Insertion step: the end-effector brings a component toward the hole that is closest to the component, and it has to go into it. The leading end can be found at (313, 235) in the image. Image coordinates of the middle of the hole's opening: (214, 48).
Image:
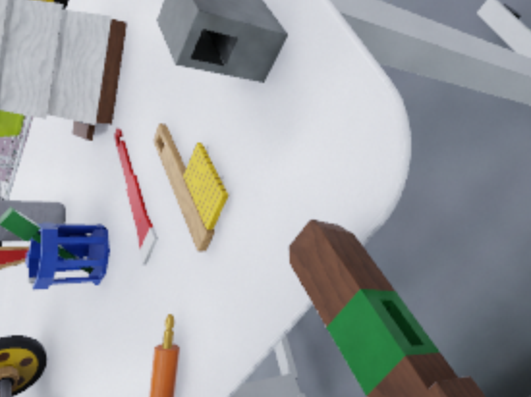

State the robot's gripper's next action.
Swing the component's rear end 4 deg left, pivoting on its leading end. Twist it 12 deg counterclockwise, as seen from its rear end. Then slide it straight in.
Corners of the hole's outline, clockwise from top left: (202, 28), (238, 38), (225, 66), (190, 58)
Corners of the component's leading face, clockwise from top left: (310, 217), (340, 223), (317, 251), (286, 247)
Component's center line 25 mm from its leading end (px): (353, 295)
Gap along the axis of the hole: 116 mm
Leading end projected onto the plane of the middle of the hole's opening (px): (213, 48)
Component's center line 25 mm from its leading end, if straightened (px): (348, 299)
